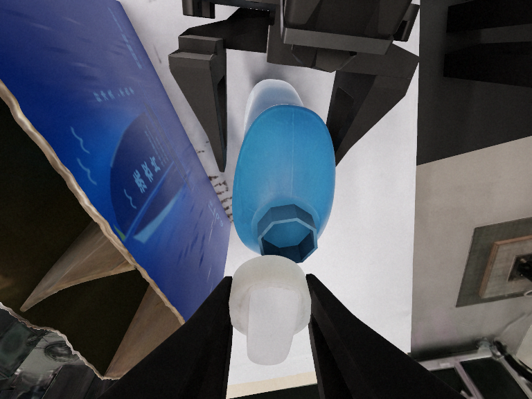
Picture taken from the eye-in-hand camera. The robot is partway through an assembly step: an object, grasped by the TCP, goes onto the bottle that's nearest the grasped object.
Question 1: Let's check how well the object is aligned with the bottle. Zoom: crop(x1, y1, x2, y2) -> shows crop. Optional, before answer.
crop(150, 180, 350, 380)
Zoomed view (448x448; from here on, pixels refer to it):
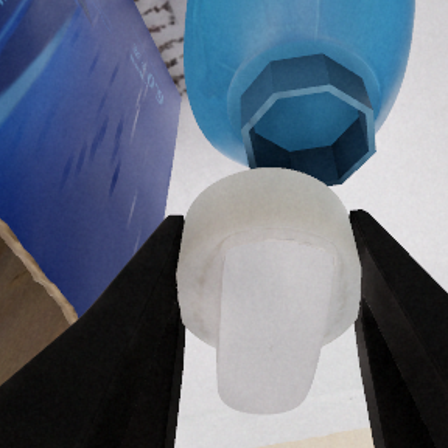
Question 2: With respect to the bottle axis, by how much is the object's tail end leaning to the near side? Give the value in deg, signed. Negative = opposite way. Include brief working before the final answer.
If it were straight, the object would be seen about 49° from end-on
It's seen about 45° from end-on
Its tail end leans 49 - 45 = 4° to the near side, so its leading end points to the far side
Answer: 4
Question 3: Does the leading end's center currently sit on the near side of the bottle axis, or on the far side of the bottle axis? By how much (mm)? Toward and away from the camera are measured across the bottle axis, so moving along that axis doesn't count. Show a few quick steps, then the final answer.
Leading end at (266, 233), bottle at (310, 141)
Gap along the axis ≈ 9.0 mm
Pushed straight on, it lands at (264, 198)
Its miss has a component of 52.3 px to the far side
Scale that way ≈ 3.8 px/mm
Offset = 52.3 / 3.8 = 13.8 mm
Answer: far side, 13.8 mm
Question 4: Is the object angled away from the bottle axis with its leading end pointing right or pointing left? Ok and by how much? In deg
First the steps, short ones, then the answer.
Leading end at (266, 233)
20 mm back along its center line: (270, 328)
If it were straight, that would be at (272, 334)
The difference has a component of 0.8 px left
At about 6.36 px/mm, that's 0.8 / 6.36 = 0.1 mm
Its tail end leans asin(0.1 / 20) = 0° that way
Answer: 0 degrees
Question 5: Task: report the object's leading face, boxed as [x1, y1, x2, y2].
[182, 166, 350, 292]
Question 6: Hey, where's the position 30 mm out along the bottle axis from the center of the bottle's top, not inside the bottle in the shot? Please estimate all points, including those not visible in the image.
(333, 278)
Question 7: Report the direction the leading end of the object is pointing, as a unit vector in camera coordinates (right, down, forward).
[-0.02, -0.44, 0.90]
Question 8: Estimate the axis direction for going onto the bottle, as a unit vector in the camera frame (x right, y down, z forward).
[-0.03, -0.50, 0.86]
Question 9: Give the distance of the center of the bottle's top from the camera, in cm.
10.8 cm
